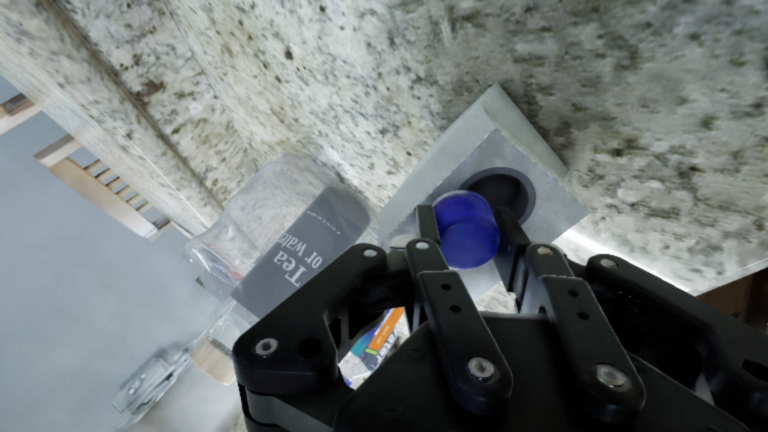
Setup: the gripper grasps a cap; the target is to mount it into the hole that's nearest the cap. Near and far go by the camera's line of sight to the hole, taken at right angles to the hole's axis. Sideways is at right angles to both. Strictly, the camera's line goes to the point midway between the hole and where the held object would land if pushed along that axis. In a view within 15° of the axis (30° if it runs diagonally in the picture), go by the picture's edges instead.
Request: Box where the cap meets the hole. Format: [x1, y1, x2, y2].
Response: [340, 110, 550, 320]
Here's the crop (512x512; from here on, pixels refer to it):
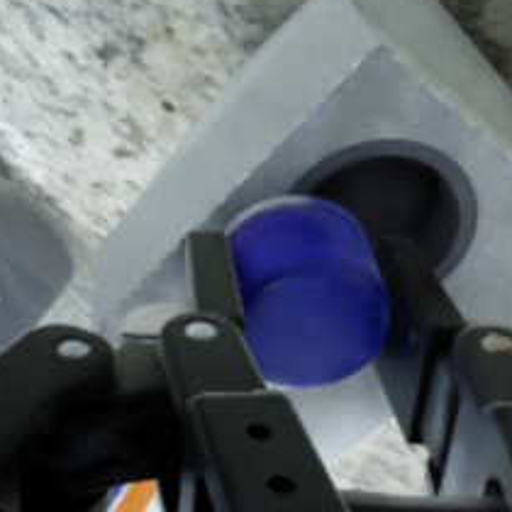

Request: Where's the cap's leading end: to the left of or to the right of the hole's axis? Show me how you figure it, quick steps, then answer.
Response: Leading end at (289, 263), hole at (375, 229)
Gap along the axis ≈ 1.8 mm
Pushed straight in, it lands at (288, 258)
Its miss has a component of 91.1 px to the left
Scale that way ≈ 5.2 px/mm
Offset = 91.1 / 5.2 = 17.5 mm
=> Left

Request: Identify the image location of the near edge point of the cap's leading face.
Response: (265, 199)

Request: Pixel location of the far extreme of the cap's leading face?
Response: (312, 321)

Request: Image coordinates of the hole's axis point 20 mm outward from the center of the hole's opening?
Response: (400, 288)

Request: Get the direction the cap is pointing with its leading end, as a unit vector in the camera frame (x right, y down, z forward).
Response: [0.05, -0.52, 0.85]

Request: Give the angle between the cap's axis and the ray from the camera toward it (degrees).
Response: 33 degrees
